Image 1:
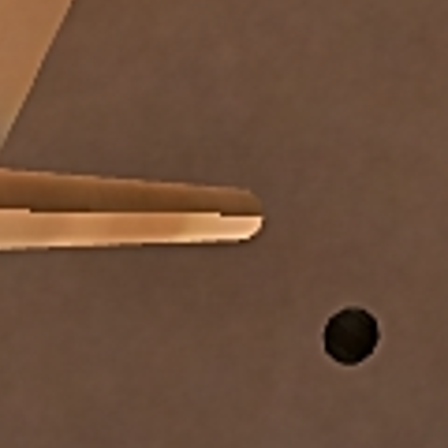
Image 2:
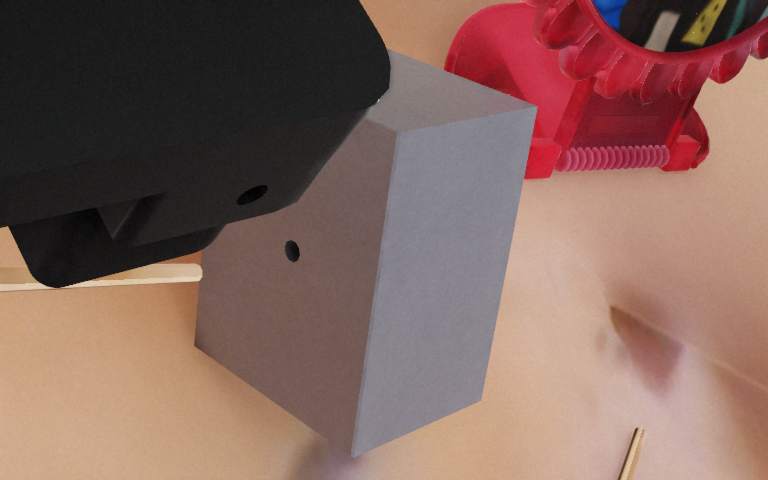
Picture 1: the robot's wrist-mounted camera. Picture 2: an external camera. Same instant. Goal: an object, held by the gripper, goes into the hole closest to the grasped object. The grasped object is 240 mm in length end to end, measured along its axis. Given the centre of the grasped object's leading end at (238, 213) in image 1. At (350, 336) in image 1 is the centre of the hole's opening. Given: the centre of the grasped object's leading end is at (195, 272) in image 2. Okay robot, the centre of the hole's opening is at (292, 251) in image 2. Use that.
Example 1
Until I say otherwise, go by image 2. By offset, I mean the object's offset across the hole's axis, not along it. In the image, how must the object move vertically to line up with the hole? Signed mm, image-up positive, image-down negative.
-0.9 mm

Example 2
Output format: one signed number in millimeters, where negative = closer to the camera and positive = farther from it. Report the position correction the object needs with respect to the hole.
-2.8

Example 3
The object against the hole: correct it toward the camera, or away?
toward the camera

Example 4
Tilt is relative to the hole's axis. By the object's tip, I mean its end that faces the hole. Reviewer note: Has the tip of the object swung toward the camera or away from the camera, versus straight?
The tip has swung 19° away from the camera.

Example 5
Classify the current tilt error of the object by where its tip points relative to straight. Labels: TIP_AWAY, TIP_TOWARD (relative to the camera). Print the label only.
TIP_AWAY

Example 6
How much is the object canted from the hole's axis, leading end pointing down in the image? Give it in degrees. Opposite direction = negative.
8
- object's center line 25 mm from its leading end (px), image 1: (154, 212)
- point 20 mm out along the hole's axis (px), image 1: (256, 268)
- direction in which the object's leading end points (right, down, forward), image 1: [0.18, -0.08, 0.98]
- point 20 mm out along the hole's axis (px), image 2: (221, 270)
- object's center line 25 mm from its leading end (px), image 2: (116, 275)
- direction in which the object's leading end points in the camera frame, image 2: [0.47, 0.00, 0.88]
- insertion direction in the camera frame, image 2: [0.70, -0.20, 0.68]
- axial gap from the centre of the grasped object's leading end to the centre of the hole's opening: 24.9 mm
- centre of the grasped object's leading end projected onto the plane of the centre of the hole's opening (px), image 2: (283, 249)
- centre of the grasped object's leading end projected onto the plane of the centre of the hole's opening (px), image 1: (358, 303)
